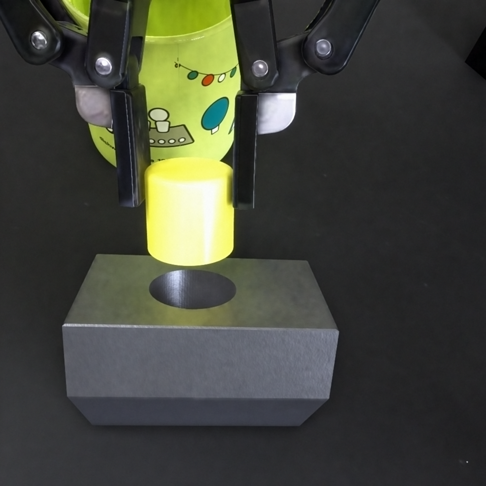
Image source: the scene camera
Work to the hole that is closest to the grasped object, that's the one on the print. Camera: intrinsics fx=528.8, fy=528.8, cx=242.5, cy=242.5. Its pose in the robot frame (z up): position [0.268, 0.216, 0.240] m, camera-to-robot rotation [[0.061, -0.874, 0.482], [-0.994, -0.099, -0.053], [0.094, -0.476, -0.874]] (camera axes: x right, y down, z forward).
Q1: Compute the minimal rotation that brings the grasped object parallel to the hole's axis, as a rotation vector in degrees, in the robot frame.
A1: [2, 3, -1]
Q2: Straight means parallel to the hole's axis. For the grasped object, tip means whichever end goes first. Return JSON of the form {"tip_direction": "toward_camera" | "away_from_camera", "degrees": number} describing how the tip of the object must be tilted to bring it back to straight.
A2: {"tip_direction": "toward_camera", "degrees": 3}
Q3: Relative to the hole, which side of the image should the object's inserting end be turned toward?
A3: Left
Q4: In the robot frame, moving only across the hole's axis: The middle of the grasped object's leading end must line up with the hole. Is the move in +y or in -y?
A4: -y
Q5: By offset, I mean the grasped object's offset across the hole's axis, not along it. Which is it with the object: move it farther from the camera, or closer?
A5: Move it closer to the camera, 1.3 mm.
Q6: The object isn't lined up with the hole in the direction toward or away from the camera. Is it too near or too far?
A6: Too far
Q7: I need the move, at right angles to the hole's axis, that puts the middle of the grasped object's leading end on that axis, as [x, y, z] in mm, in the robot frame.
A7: [-0.9, -1.3, 0.8]
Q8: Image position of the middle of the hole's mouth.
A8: [193, 287]
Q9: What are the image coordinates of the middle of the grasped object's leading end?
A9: [190, 246]
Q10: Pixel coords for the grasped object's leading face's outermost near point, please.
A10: [190, 266]
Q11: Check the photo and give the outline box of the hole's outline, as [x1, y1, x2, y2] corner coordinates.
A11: [148, 269, 236, 309]
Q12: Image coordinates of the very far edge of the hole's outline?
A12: [193, 269]
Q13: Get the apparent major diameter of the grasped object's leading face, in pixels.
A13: 85
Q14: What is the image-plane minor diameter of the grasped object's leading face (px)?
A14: 36
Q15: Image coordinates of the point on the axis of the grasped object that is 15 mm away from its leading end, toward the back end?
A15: [190, 207]
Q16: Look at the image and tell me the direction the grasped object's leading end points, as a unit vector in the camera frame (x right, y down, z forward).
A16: [-0.03, 0.91, 0.42]
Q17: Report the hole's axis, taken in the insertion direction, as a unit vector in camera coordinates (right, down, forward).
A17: [-0.06, 0.93, 0.37]
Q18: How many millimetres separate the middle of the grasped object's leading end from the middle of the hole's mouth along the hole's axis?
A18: 16.1 mm
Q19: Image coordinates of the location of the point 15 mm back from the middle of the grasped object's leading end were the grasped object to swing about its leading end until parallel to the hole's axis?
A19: [192, 207]
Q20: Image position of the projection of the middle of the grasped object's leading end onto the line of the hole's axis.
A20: [194, 248]
